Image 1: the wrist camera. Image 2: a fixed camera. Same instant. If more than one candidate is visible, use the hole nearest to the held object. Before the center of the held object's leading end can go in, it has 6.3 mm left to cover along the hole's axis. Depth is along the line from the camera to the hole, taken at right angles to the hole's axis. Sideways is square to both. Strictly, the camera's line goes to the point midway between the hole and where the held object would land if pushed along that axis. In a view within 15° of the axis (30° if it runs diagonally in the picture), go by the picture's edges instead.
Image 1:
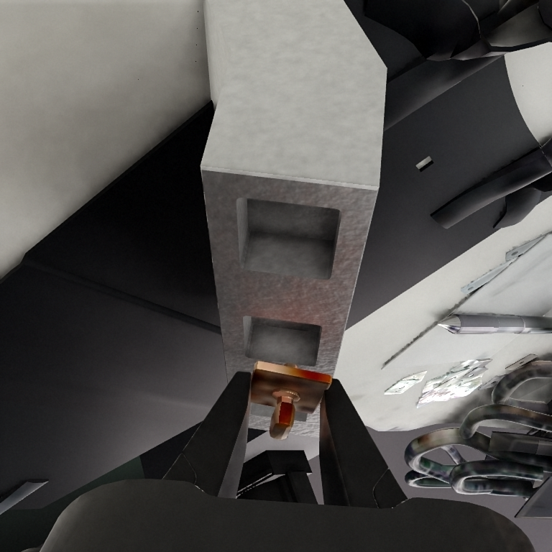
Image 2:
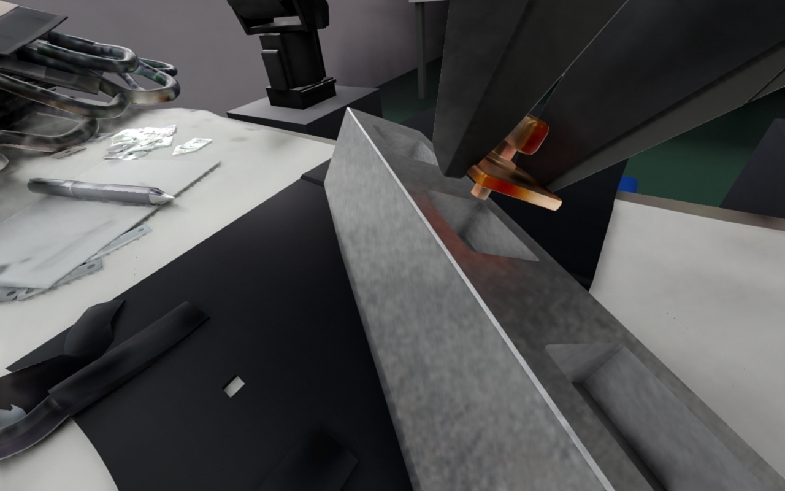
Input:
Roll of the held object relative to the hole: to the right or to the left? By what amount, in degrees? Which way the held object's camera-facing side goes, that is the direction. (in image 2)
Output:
Left, 7°

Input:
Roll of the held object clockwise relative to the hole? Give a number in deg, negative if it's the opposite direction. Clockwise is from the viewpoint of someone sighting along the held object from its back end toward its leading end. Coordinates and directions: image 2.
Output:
7

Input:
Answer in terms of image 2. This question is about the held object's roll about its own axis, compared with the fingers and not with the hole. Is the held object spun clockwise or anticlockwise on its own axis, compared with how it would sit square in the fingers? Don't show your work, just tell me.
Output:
Clockwise

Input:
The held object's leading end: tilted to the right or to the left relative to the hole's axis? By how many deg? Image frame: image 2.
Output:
0°

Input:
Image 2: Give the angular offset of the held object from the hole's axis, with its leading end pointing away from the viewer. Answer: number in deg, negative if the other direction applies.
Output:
-1
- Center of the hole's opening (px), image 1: (281, 342)
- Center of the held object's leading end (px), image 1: (290, 366)
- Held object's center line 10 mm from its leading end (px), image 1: (285, 400)
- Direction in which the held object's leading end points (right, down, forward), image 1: [0.15, -0.84, 0.53]
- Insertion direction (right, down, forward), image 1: [0.14, -0.83, 0.53]
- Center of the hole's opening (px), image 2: (477, 222)
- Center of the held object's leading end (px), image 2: (478, 195)
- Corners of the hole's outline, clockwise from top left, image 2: (420, 187), (482, 202), (541, 261), (469, 251)
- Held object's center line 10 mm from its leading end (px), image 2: (502, 154)
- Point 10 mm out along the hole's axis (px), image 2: (499, 185)
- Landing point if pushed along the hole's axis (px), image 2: (465, 218)
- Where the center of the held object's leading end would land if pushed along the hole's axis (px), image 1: (293, 345)

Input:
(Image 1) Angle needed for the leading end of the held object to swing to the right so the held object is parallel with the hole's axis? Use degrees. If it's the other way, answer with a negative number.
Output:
-1
